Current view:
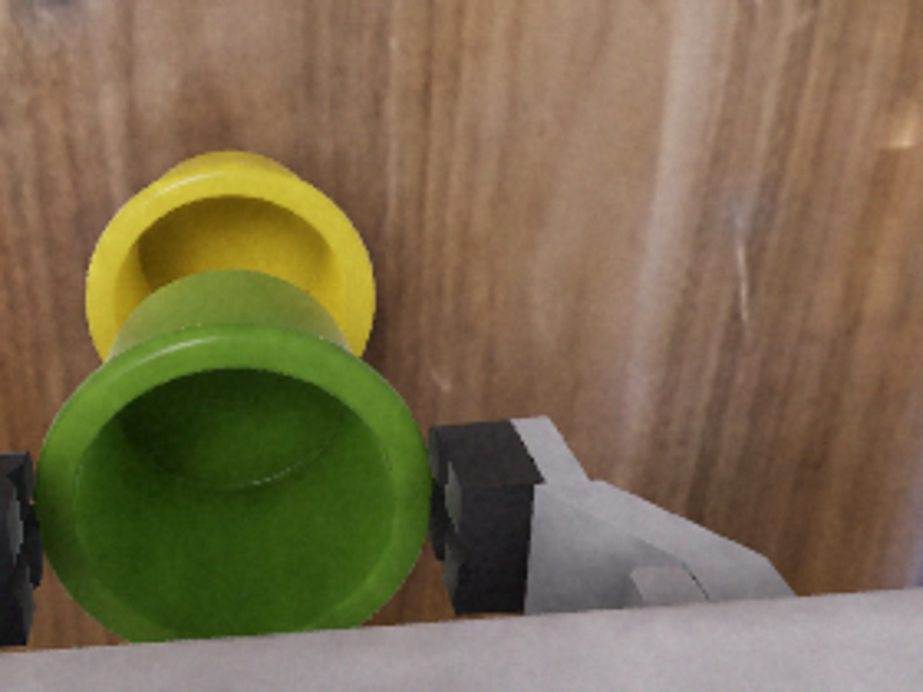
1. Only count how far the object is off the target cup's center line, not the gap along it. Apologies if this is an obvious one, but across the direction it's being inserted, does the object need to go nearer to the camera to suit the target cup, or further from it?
further
